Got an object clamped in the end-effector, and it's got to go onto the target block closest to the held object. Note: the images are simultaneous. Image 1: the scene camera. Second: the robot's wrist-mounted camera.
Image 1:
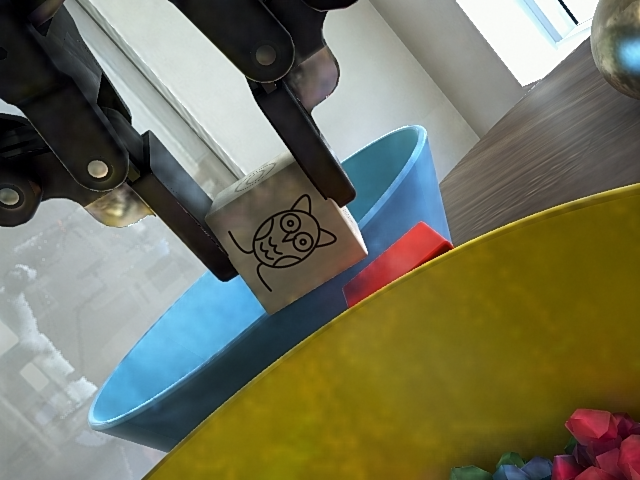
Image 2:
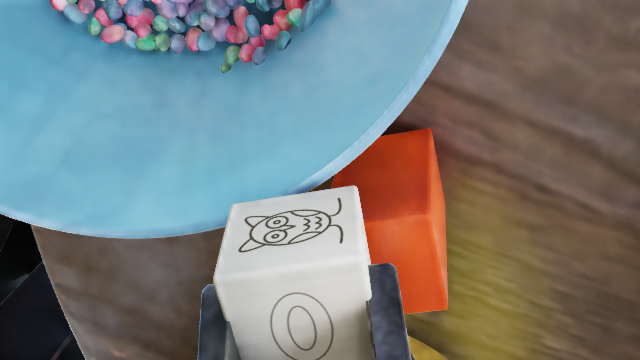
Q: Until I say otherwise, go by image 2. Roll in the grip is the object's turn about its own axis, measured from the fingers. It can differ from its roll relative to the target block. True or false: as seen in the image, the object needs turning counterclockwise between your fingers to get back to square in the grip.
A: False
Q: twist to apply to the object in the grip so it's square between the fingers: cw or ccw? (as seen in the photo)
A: cw
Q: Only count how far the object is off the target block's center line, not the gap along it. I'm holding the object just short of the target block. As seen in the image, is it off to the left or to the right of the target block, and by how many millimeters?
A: To the left, 20 mm
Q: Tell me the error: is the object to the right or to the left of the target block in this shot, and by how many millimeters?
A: To the left, 20 millimeters
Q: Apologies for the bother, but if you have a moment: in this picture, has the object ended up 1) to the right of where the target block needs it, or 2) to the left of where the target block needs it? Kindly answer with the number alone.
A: 2
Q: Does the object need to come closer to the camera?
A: No.
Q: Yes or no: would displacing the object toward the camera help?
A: No
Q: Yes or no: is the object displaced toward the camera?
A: Yes
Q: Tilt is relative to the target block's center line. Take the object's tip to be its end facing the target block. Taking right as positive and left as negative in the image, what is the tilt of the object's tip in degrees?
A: -9°
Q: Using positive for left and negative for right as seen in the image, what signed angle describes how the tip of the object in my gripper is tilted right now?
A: 9°
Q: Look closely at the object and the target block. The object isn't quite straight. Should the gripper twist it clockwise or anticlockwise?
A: anticlockwise
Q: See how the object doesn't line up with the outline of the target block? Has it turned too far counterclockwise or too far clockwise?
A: clockwise
